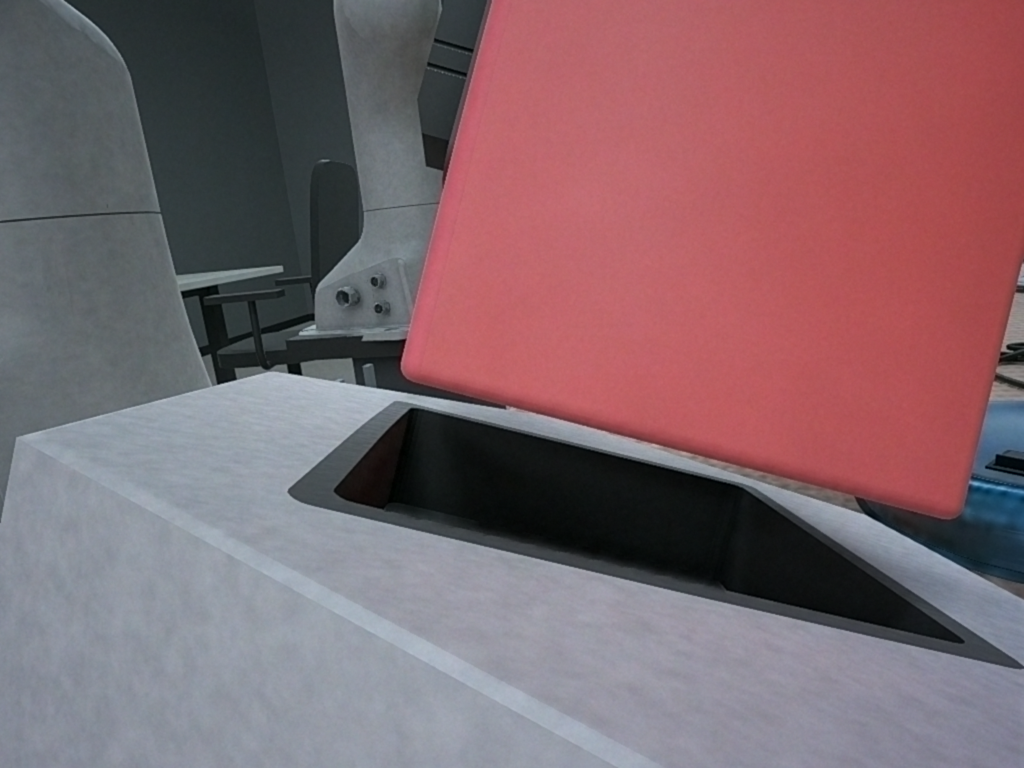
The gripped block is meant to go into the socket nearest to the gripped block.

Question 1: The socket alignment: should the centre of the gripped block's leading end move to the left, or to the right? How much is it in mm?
0 mm
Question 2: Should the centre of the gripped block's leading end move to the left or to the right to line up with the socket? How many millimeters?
0 mm
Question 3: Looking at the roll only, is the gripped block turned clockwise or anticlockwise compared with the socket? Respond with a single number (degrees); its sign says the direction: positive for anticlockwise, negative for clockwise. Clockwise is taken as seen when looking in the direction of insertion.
0
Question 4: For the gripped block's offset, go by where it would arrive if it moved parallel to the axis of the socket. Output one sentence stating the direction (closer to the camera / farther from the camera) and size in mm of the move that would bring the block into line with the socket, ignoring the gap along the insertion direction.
Move it 2 mm closer to the camera.
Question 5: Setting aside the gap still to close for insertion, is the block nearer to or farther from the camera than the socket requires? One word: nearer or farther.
farther
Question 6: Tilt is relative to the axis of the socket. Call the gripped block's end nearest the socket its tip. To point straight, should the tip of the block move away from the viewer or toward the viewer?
away
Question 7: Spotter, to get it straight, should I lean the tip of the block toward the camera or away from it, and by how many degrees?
Away from the camera, 6°
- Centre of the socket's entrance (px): (605, 489)
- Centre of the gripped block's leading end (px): (621, 433)
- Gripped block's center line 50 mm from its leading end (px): (694, 148)
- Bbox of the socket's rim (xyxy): [325, 405, 980, 650]
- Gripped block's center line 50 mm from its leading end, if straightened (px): (700, 137)
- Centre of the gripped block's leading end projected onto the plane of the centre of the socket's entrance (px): (607, 487)
